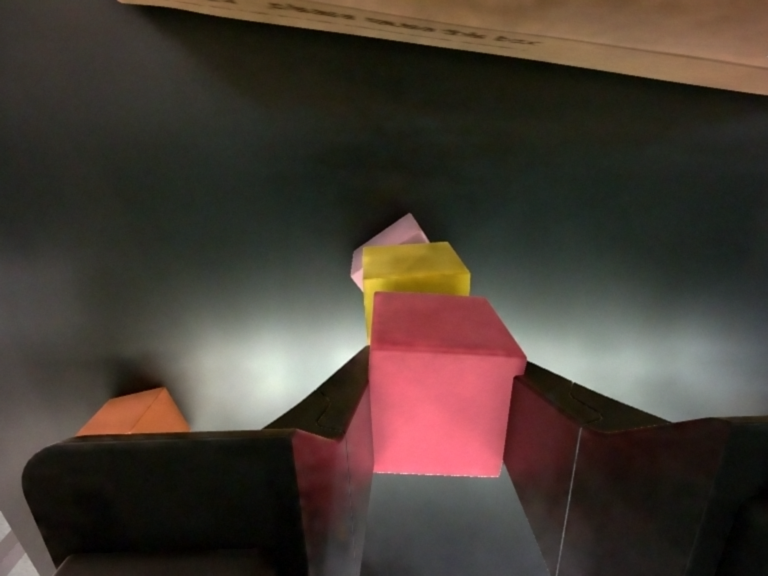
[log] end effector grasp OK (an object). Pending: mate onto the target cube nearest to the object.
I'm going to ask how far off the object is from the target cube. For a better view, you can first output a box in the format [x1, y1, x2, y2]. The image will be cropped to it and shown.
[310, 220, 600, 510]
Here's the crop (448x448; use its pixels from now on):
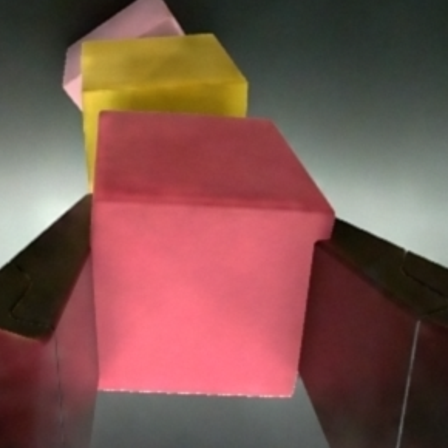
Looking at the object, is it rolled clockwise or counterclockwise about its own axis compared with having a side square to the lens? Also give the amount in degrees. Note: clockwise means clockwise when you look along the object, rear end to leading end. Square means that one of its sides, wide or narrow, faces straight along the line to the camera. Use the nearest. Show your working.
Across its leading end, its midline runs from [92, 186] to [258, 196]
Square to the camera, that would run from [94, 207] to [259, 175]
So it's rolled about 17° clockwise
Answer: 17° clockwise
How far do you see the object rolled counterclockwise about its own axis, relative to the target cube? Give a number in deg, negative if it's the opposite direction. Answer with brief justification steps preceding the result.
Across its leading end, its midline runs from [92, 186] to [258, 196]
Matched to the target cube, that would run from [92, 195] to [259, 187]
So it's rolled about 7° clockwise
Answer: -7
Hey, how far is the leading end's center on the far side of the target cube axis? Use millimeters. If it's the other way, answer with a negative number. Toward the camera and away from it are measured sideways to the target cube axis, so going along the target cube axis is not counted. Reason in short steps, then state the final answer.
Leading end at [175, 191], target cube at [166, 159]
Gap along the axis ≈ 6.3 mm
Pushed straight on, it lands at [171, 175]
Its miss has a component of 17.5 px to the far side
Scale that way ≈ 3.92 px/mm
Offset = 17.5 / 3.92 = 4.5 mm
Answer: 4.5
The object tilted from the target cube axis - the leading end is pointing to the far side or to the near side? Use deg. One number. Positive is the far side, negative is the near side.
3
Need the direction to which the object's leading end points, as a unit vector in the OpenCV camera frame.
[0.00, -0.36, 0.93]
